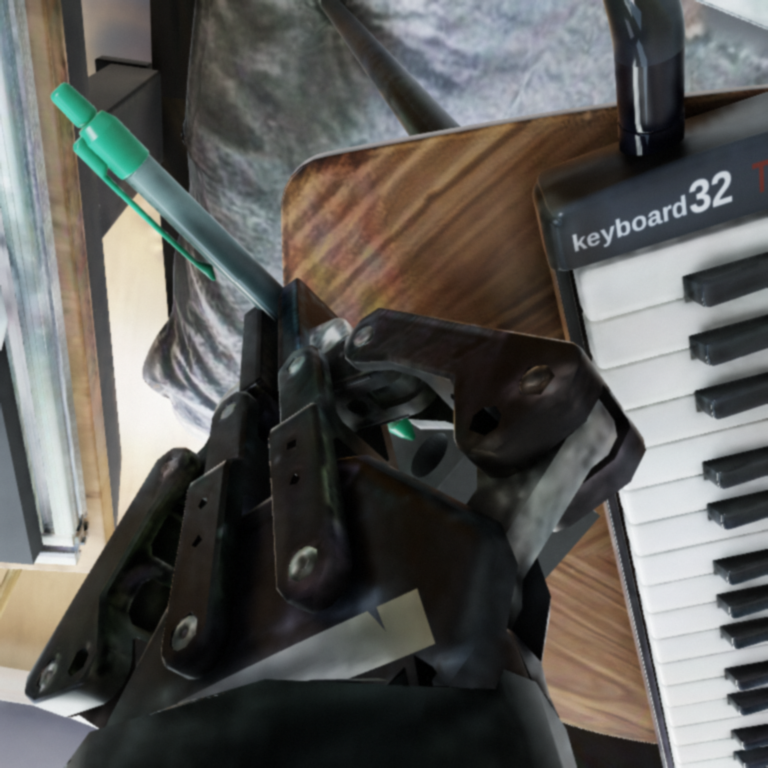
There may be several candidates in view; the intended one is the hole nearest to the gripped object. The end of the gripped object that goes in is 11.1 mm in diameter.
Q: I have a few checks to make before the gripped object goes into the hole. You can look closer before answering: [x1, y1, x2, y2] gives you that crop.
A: [370, 390, 470, 490]
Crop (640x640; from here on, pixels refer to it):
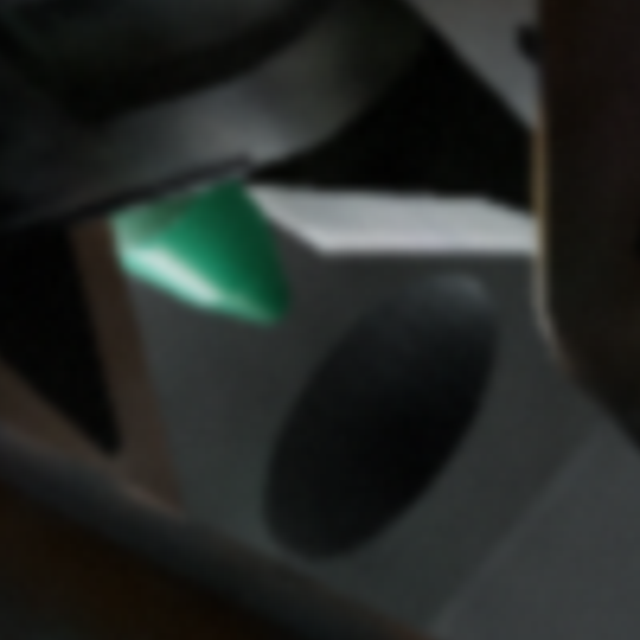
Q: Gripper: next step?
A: Tilt the gripped object's back end 6° toward the bottom of the picture and 12° away from the viewer, pivoting on its leading end. Move the gripped object 9.6 mm toward the viewer. Then slide it straight in.
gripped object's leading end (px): (277, 308)
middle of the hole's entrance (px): (378, 416)
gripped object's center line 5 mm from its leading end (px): (222, 254)
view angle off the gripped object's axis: 51°
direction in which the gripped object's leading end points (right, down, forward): [0.58, 0.59, 0.55]
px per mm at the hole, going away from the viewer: 9.7
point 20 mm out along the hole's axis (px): (86, 204)
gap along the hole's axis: 3.2 mm
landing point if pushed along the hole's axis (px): (321, 340)
